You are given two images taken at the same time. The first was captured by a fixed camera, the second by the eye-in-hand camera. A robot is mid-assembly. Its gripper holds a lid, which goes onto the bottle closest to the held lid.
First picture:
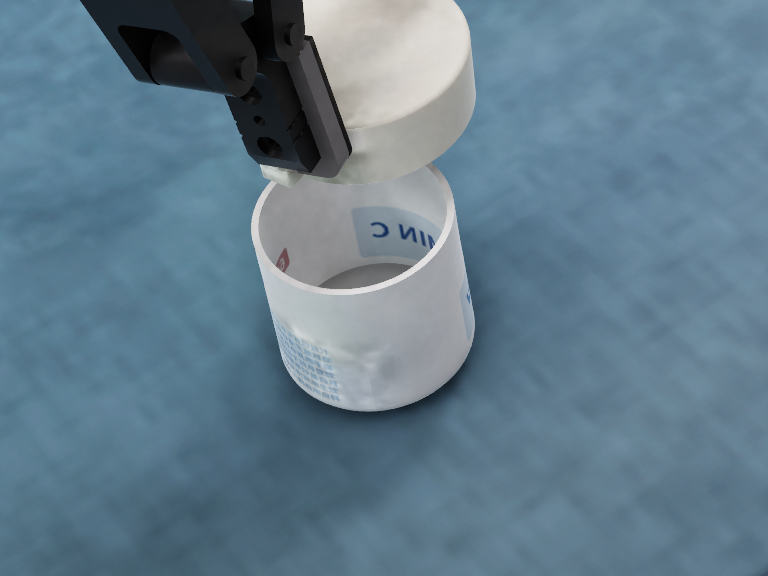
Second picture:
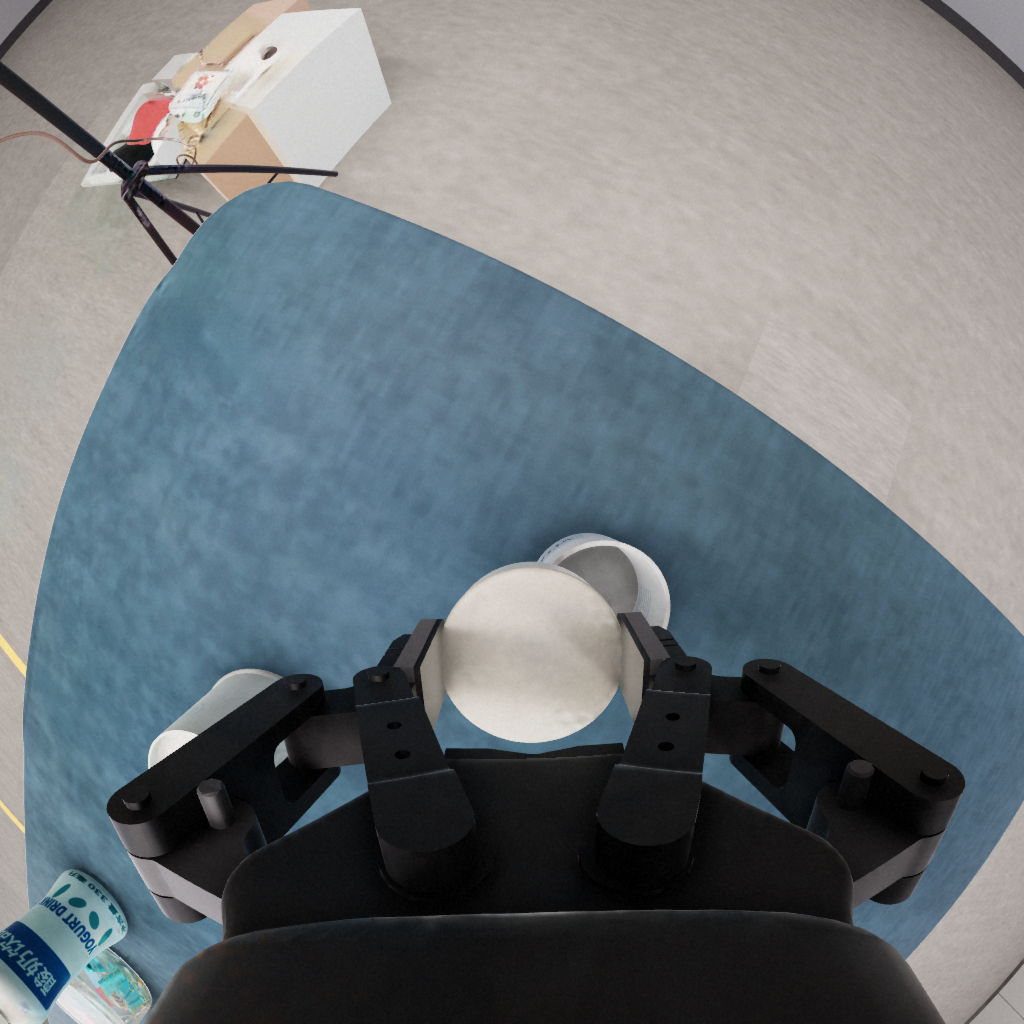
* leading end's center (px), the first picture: (365, 105)
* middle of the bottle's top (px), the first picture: (352, 216)
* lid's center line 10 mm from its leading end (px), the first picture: (359, 75)
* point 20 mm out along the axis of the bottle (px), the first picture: (339, 158)
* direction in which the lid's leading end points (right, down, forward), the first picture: [0.14, 0.66, 0.74]
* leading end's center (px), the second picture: (531, 642)
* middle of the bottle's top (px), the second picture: (603, 610)
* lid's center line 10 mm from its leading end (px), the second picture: (531, 651)
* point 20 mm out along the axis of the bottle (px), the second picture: (613, 623)
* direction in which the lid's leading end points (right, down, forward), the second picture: [0.03, -0.03, 1.00]
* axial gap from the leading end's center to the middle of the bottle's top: 10 mm
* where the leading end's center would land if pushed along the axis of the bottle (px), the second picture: (530, 634)
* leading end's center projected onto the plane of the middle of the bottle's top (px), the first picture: (371, 135)

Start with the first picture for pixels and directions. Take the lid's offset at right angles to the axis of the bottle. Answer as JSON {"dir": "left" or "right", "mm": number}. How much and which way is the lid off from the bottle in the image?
{"dir": "right", "mm": 8}

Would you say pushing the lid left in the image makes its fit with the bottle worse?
No

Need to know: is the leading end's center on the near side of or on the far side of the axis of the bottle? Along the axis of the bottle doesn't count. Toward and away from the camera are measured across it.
far side

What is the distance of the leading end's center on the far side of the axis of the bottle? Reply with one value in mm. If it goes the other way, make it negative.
25

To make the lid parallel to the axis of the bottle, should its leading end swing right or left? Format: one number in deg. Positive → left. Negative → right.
1

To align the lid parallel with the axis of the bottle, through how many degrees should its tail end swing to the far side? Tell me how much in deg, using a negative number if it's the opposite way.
-1

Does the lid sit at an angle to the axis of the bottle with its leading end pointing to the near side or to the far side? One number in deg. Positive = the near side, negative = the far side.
1

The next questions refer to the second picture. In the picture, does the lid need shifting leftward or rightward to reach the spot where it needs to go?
It needs shifting rightward.

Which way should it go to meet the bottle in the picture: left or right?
Right

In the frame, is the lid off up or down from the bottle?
down

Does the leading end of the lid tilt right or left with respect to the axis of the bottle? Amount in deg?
1 deg right
